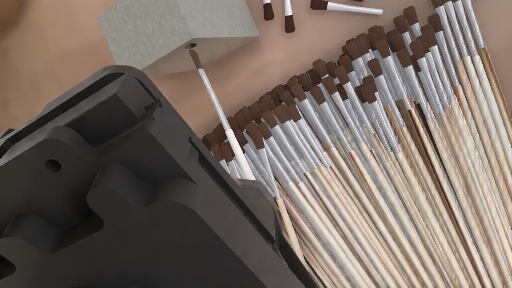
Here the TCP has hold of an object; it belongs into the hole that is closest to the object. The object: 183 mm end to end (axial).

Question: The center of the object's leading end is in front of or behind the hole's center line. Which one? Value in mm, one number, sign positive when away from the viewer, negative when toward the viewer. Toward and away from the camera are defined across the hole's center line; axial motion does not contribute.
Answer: -10.0

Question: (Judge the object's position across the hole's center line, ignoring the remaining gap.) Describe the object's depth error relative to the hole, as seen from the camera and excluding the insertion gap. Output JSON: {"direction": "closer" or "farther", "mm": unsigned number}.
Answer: {"direction": "closer", "mm": 10.0}

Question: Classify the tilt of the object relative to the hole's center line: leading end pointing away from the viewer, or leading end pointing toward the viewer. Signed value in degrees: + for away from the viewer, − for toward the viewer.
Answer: 7

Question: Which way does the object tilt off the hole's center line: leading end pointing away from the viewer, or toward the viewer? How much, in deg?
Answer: 7 deg away
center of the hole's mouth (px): (190, 46)
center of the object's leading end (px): (192, 50)
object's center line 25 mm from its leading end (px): (214, 98)
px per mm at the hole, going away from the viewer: 0.5
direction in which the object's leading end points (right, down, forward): [-0.41, -0.91, 0.09]
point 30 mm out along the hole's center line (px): (215, 103)
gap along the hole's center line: 4.2 mm
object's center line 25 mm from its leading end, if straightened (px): (213, 100)
